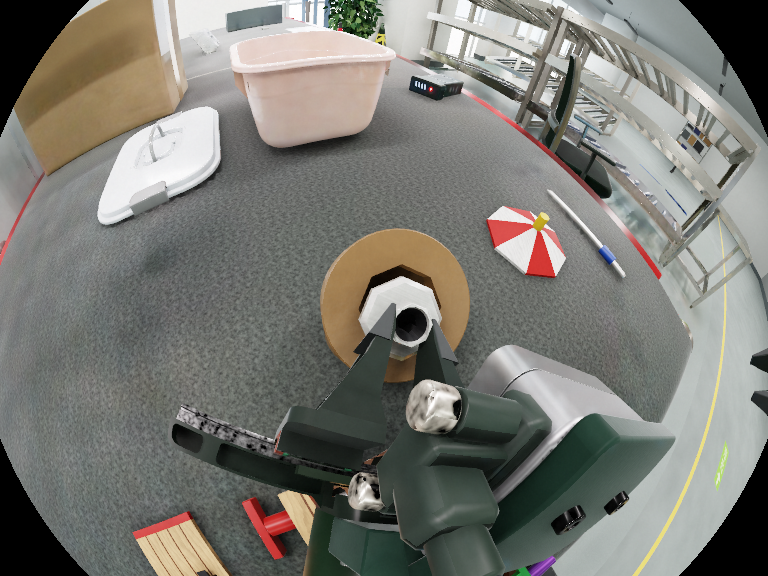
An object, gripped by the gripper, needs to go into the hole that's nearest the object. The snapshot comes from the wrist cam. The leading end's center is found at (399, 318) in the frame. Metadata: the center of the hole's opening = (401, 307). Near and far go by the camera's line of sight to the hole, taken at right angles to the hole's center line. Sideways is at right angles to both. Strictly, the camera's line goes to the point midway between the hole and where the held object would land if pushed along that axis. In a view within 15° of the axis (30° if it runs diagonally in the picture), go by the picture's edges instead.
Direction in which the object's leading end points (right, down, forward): [-0.22, -0.07, 0.97]

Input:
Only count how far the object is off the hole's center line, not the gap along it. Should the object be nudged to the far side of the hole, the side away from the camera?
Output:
Yes
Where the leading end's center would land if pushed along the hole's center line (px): (395, 316)
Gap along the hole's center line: 8.1 mm
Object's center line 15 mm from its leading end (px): (407, 322)
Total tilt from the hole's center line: 1.9 deg
